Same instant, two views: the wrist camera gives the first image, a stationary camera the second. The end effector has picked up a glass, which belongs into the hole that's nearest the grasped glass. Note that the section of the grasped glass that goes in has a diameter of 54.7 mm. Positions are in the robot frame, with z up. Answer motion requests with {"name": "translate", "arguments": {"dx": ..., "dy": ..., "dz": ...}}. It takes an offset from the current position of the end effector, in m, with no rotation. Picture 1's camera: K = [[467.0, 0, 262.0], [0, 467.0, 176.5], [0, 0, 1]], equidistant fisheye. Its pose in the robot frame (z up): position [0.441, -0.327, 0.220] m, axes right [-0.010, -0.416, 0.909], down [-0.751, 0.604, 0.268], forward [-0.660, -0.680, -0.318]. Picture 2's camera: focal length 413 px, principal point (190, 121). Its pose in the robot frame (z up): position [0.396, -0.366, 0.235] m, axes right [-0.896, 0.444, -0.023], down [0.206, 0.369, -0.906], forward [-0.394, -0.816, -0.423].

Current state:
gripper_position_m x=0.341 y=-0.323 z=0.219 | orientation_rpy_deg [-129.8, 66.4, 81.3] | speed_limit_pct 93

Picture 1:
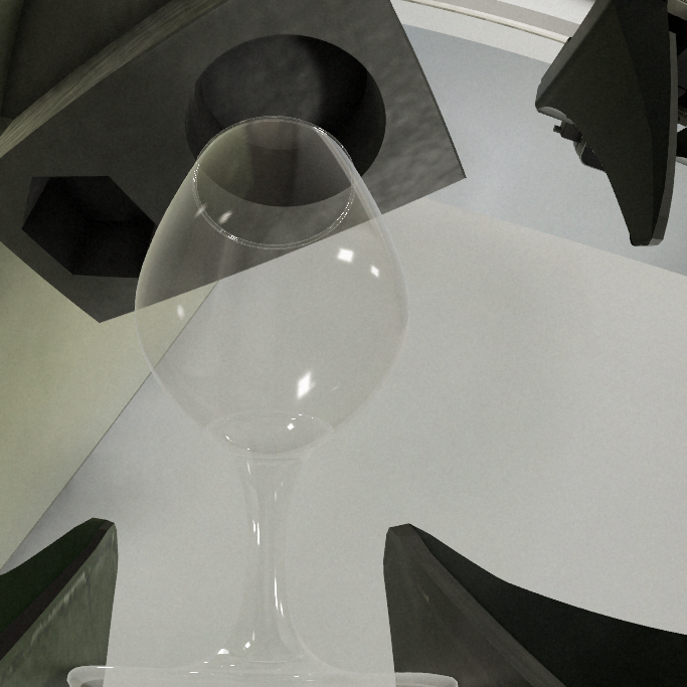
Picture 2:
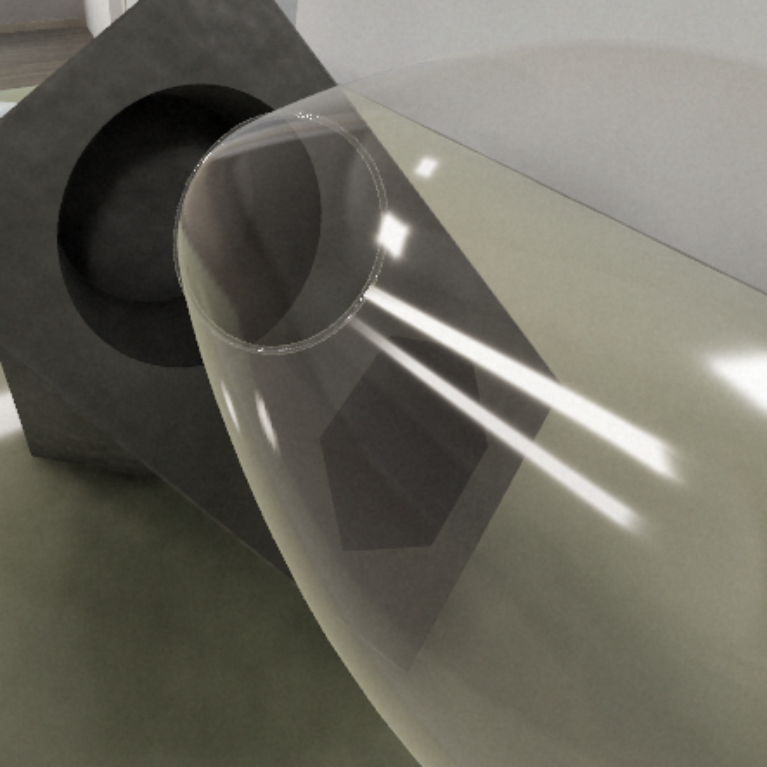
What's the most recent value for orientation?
[-129.8, 66.4, 81.3]

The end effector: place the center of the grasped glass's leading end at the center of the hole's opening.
{"name": "translate", "arguments": {"dx": 0.012, "dy": -0.010, "dz": -0.001}}
